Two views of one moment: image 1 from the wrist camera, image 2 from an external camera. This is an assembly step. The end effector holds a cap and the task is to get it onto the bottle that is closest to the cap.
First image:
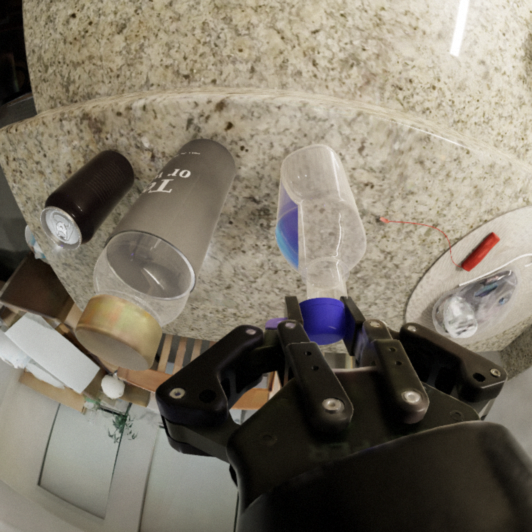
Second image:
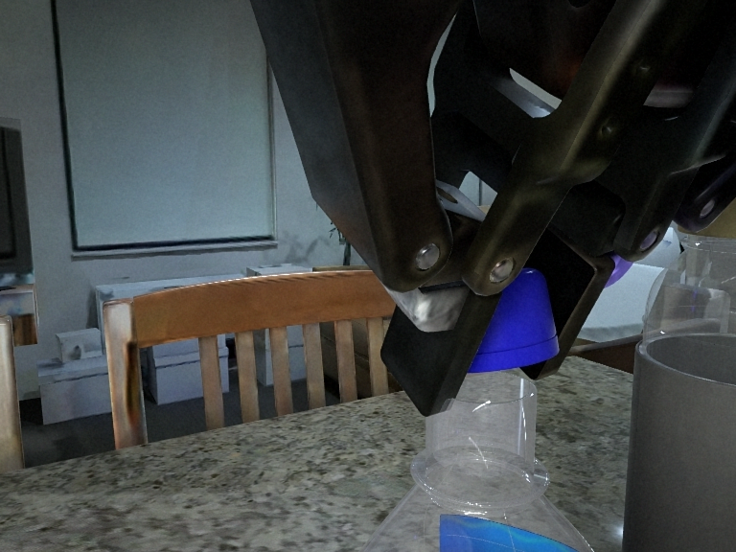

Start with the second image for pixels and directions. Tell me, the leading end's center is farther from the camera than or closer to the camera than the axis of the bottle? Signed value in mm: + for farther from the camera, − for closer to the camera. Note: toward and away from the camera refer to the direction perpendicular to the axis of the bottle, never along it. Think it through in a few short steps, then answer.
The second image: leading end at (493, 358), bottle at (480, 385)
The first image: leading end at (319, 308), bottle at (327, 300)
Let g be the gap along the axis, d the offset away from the second image's camera, and s the offset to the right in the second image
s ≈ 2.8 mm
In the second image it looks 6.5 mm out along the axis: 0.94 g + 0.33 d = 6.5
In the first image it looks -5.1 mm across the axis (right is positive): -0.84 d - 0.55 s = -5.1
Solving: g = 5.4 mm, d = 4.2 mm
Answer: 4.2
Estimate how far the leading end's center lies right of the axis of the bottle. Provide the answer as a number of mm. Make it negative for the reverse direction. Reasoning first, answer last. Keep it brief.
Leading end at (493, 358), bottle at (480, 385)
Gap along the axis ≈ 5.4 mm
Pushed straight on, it lands at (493, 380)
Its miss has a component of 12.3 px right
Scale that way ≈ 4.34 px/mm
Offset = 12.3 / 4.34 = 2.8 mm
Answer: 2.8
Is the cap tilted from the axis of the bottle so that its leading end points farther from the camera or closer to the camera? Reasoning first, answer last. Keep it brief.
If it were straight, the cap would be seen about 73° from end-on
It's seen about 79° from end-on
Its back end leans 79 - 73 = 6° farther from the camera, so its leading end points closer to the camera
Answer: closer
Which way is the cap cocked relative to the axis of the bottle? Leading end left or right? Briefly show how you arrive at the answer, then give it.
Leading end at (493, 358)
10 mm back along its center line: (487, 316)
If it were straight, that would be at (494, 317)
The difference has a component of 7.7 px left
At about 4.34 px/mm, that's 7.7 / 4.34 = 1.8 mm
Its back end leans asin(1.8 / 10) = 10° that way, so its leading end points right
Answer: right
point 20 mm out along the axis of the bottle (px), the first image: (329, 328)
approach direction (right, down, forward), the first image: [0.08, -0.71, 0.70]
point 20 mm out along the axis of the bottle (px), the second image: (482, 301)
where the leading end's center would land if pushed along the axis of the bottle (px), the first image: (319, 301)
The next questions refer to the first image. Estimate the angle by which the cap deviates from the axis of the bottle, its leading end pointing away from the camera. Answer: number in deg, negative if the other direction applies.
-12
